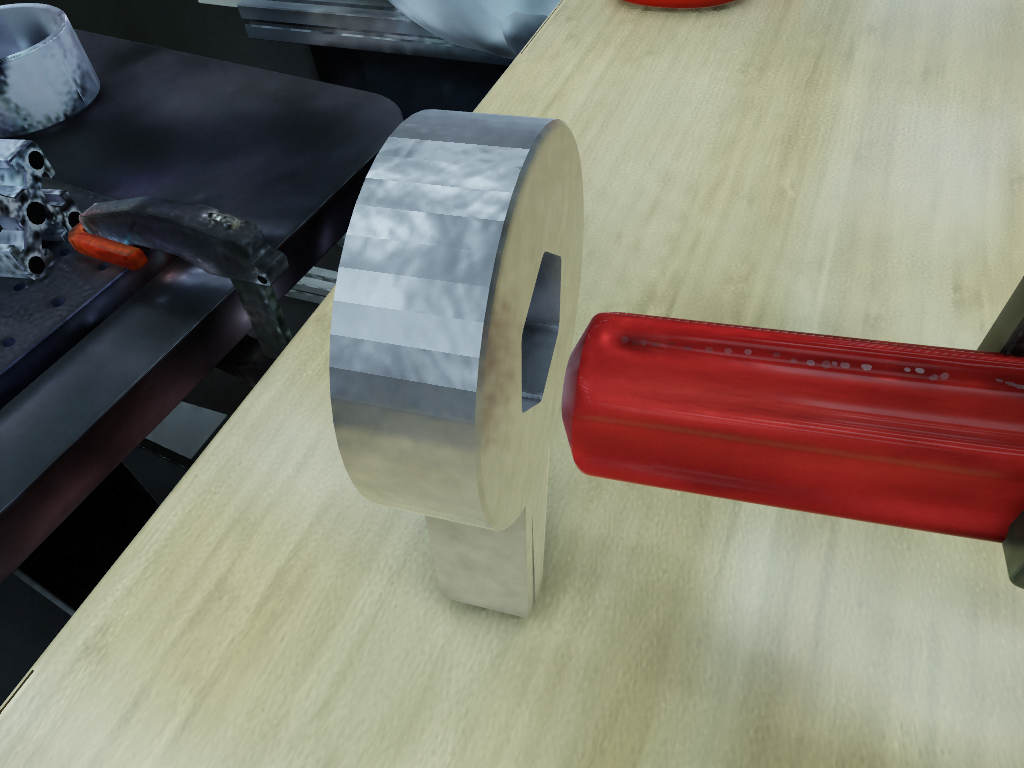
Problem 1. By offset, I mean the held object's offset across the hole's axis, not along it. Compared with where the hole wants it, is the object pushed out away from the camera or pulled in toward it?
Pulled in

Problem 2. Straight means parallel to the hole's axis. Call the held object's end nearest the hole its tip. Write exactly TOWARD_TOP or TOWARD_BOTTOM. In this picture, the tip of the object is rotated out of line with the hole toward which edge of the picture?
TOWARD_BOTTOM

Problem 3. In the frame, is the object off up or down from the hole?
down

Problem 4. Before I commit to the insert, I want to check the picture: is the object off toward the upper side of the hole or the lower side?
It's off toward the lower side in the picture.
